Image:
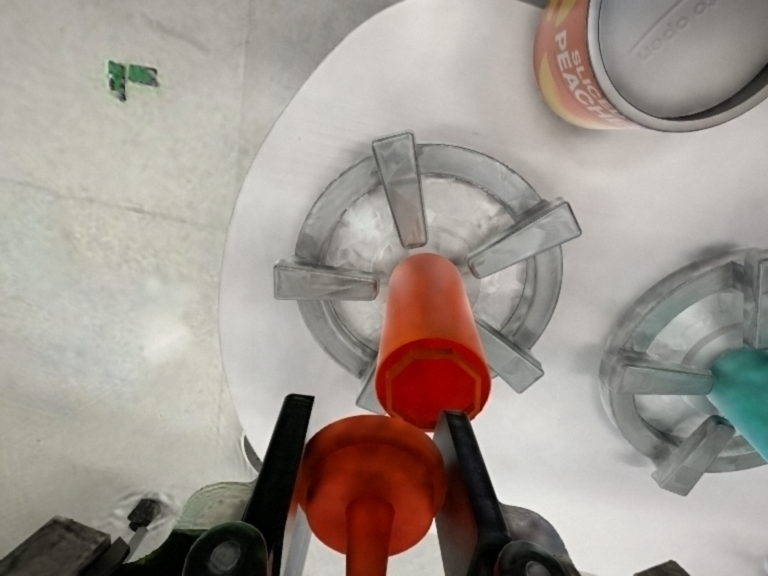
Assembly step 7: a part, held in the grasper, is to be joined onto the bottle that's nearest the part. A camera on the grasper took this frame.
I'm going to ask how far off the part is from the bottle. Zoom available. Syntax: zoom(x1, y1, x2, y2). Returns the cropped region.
zoom(230, 176, 630, 576)
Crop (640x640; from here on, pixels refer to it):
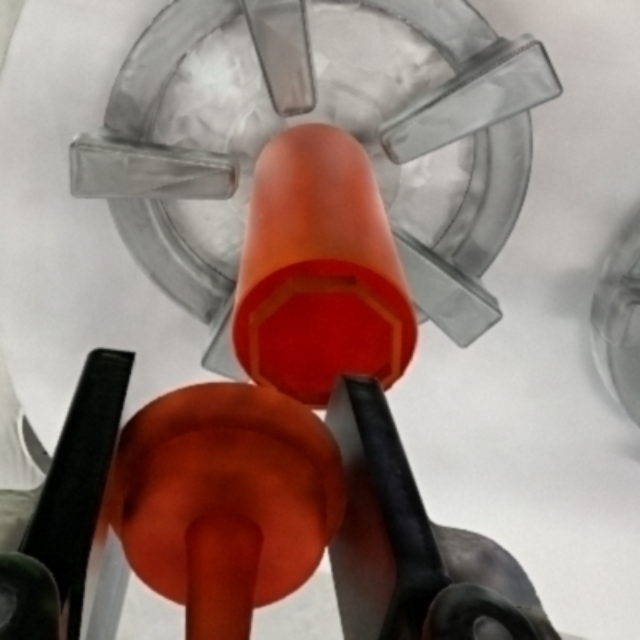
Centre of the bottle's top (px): (324, 351)
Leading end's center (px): (226, 473)
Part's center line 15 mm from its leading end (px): (225, 563)
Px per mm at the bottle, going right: 5.5
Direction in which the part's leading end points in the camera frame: [-0.02, -0.35, 0.93]
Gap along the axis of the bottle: 0.025 m
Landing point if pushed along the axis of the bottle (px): (237, 366)
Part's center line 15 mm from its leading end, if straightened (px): (216, 565)
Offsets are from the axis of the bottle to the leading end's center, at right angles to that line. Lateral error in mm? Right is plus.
-16 mm
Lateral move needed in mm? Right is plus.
16 mm
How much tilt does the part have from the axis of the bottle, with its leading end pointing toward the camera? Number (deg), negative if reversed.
-1
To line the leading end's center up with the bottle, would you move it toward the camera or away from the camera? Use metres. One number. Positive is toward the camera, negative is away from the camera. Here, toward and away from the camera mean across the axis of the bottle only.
+0.004
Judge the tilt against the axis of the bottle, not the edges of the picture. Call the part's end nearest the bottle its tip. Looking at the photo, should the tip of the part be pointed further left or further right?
It should be pointed further right.
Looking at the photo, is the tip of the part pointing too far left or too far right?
It's pointing too far left.
